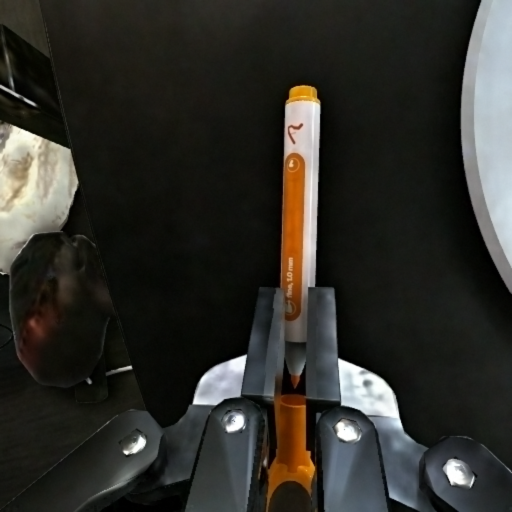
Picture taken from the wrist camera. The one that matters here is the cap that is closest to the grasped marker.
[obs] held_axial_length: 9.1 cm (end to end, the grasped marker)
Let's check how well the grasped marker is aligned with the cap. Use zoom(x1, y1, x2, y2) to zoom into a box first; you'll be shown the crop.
zoom(240, 280, 370, 410)
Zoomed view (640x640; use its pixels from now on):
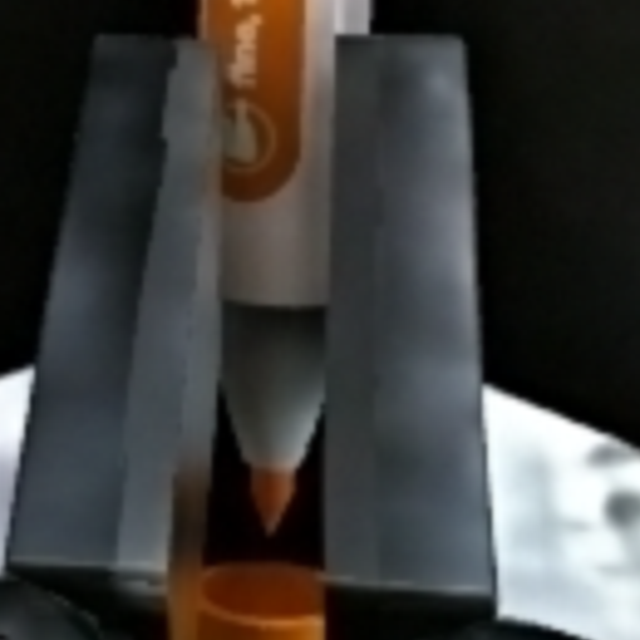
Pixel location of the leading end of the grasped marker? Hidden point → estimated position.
(270, 538)
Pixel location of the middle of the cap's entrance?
(268, 591)
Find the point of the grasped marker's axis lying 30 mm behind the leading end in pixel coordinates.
(282, 62)
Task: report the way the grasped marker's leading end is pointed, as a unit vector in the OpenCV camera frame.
[-0.02, 1.00, 0.04]
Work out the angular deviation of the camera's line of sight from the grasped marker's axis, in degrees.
68.7°
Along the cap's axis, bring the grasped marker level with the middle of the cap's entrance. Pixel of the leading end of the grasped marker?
(269, 577)
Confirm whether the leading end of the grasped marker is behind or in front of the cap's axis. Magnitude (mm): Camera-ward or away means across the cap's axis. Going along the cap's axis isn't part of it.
behind, 2.3 mm
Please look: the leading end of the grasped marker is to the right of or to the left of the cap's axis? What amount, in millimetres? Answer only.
0.0 mm
